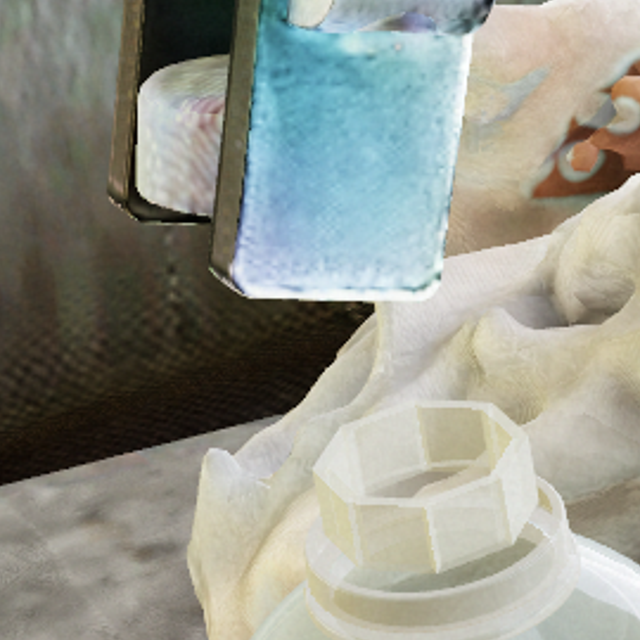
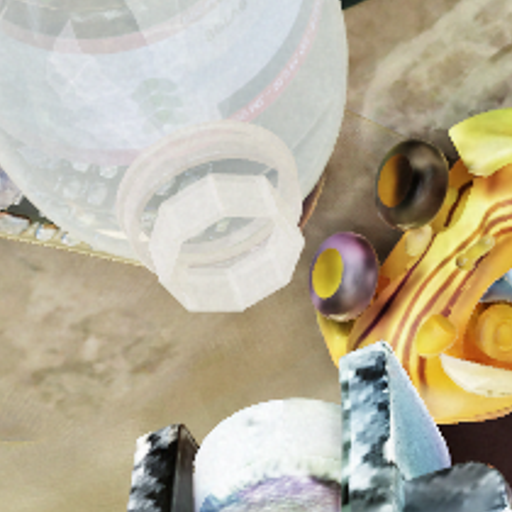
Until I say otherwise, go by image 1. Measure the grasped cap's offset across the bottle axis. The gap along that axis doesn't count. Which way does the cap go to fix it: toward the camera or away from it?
Toward the camera, 1 mm.
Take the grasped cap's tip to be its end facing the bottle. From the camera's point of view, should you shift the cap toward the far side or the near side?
The near side
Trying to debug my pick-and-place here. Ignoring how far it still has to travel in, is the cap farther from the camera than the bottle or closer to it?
Farther
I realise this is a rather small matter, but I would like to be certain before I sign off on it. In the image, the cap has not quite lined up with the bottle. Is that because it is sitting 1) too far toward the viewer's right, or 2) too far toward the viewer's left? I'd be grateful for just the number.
2
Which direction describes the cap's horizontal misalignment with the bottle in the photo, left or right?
Left
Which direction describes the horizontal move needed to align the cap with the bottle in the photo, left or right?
Right
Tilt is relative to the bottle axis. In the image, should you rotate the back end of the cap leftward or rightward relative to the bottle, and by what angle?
Leftward, 9°
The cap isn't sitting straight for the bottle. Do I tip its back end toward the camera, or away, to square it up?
Toward
